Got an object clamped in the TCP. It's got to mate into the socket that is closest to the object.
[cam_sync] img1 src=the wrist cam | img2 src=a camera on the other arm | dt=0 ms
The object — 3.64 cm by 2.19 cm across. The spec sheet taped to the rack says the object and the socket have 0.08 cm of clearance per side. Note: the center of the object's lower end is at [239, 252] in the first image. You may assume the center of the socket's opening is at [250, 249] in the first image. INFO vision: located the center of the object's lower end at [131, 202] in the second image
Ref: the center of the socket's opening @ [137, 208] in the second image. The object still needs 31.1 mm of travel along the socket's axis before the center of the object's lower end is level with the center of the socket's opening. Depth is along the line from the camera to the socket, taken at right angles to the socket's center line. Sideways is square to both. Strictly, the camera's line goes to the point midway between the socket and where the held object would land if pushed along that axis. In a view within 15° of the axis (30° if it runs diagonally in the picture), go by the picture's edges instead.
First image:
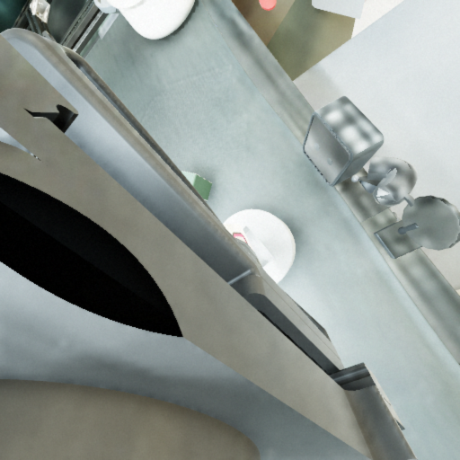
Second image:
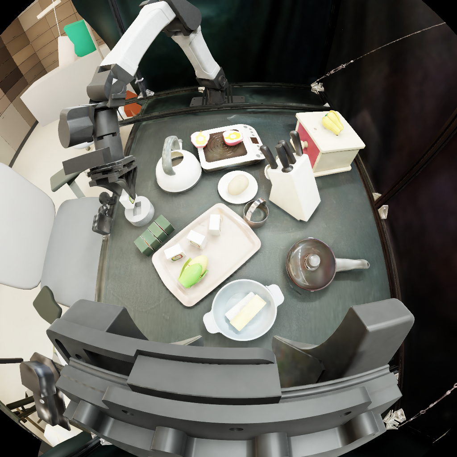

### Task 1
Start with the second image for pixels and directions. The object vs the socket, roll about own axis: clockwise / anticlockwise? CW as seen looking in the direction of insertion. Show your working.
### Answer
Across its leading end, its midline runs from [129, 208] to [133, 196]
Matched to the socket, that would run from [131, 208] to [132, 196]
So it's rolled about 14° clockwise
=> Clockwise
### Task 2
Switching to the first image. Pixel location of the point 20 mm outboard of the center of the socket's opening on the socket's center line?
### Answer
[243, 250]
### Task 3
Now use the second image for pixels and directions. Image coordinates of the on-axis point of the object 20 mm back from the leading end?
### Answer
[128, 197]
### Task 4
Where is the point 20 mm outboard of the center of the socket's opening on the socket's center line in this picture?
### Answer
[133, 204]
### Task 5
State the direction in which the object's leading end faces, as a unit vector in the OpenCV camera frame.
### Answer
[0.05, 0.44, 0.90]
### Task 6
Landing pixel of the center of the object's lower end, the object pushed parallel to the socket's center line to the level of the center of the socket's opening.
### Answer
[137, 208]
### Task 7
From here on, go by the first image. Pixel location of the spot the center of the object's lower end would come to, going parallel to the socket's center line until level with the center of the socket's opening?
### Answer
[250, 250]
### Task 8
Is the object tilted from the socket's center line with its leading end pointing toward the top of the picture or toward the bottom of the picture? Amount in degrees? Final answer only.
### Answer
4 degrees up
